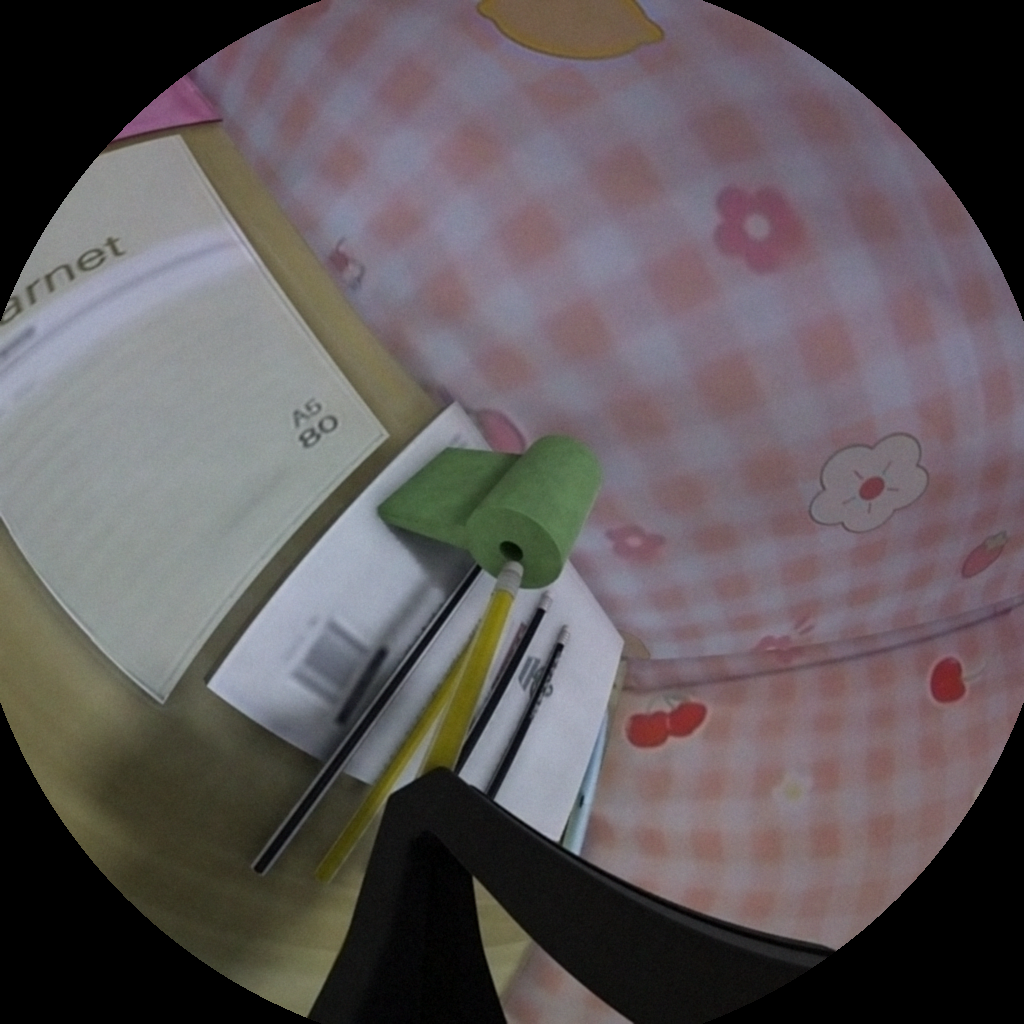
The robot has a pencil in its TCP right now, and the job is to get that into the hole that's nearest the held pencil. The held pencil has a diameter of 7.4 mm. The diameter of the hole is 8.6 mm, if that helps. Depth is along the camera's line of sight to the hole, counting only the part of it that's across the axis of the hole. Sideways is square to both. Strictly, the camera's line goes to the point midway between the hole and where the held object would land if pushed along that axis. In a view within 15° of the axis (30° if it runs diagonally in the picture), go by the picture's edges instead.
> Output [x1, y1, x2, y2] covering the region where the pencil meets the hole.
[450, 520, 570, 640]
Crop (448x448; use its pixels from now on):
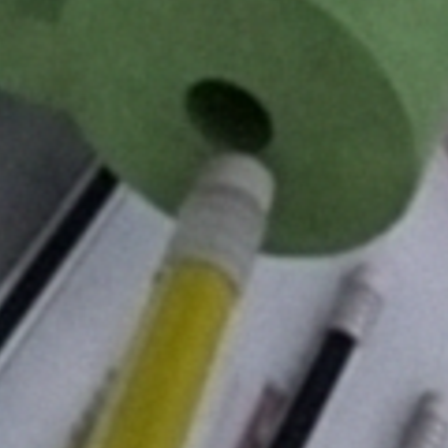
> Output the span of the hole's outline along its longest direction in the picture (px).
99
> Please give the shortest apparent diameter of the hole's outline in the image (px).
64
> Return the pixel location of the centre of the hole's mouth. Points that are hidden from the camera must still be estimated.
[228, 117]
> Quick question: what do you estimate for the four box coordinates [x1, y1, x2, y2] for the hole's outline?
[183, 78, 273, 154]
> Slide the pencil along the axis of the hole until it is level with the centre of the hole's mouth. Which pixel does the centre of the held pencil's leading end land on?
[244, 169]
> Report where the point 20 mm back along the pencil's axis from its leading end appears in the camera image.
[180, 334]
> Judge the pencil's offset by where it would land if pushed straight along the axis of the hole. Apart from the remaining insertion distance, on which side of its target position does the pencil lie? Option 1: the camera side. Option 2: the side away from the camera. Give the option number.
2
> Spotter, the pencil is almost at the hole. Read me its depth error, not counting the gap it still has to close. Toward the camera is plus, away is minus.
-4.9 mm
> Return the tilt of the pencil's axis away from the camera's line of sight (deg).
41
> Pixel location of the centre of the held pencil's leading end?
[239, 178]
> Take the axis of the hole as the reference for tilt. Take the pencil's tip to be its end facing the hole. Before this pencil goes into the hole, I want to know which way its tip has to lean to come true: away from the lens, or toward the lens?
Toward the lens
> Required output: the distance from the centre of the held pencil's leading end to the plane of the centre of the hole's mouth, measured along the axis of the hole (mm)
1.2
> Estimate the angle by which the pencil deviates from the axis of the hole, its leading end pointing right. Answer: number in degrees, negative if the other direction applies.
-7
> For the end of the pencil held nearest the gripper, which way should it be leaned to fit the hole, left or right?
left
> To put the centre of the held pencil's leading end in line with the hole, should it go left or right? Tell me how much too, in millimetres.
3.7 mm left
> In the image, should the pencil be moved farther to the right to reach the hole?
No
